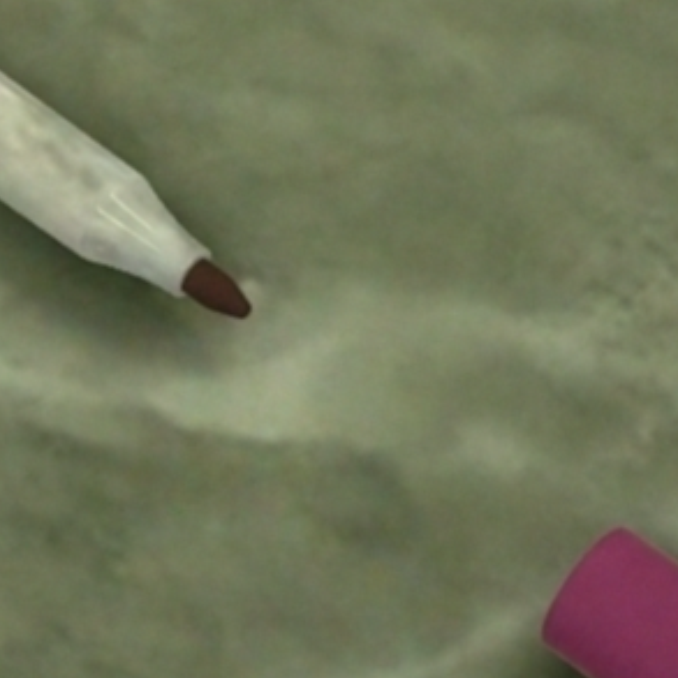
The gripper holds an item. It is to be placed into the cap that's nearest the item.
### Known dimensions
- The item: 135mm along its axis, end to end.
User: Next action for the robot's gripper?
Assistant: Move the item 2 mm down in the image. Then guide it straight in.
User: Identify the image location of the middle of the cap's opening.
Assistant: (583, 584)
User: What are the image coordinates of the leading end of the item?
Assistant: (248, 314)
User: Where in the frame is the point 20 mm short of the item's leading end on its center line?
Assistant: (55, 175)
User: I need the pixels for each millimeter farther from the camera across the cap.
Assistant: 3.3
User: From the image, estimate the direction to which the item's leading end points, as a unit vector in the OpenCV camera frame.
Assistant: [0.76, 0.54, -0.37]
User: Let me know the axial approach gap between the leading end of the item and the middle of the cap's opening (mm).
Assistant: 34 mm
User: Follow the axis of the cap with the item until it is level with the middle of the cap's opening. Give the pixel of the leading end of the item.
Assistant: (594, 560)
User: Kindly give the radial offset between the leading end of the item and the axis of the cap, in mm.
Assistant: 2 mm
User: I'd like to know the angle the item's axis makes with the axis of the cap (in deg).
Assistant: 0°
